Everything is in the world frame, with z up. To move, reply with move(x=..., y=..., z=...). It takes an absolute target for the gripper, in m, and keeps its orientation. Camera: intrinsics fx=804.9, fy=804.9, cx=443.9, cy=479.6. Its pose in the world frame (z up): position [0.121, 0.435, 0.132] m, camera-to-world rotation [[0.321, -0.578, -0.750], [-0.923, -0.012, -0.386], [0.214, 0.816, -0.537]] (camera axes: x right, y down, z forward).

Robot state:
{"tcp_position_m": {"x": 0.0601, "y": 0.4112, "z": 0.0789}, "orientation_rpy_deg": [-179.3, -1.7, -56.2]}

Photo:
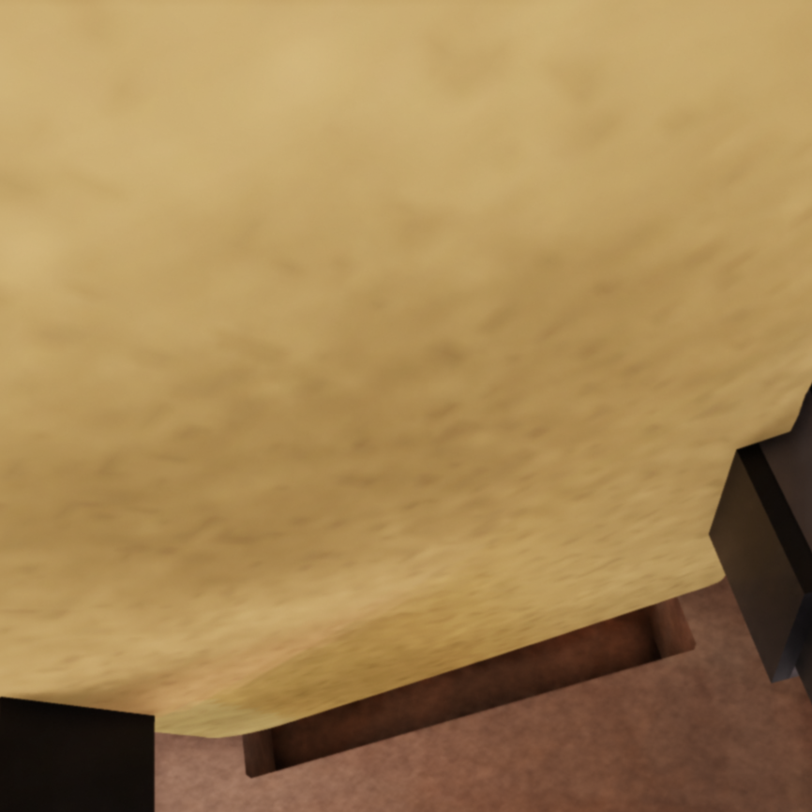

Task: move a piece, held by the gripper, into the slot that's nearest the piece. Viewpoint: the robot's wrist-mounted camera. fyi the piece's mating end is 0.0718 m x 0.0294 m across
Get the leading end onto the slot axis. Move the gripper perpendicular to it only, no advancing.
move(x=0.0600, y=0.4113, z=0.0790)

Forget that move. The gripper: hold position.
move(x=0.0601, y=0.4112, z=0.0789)
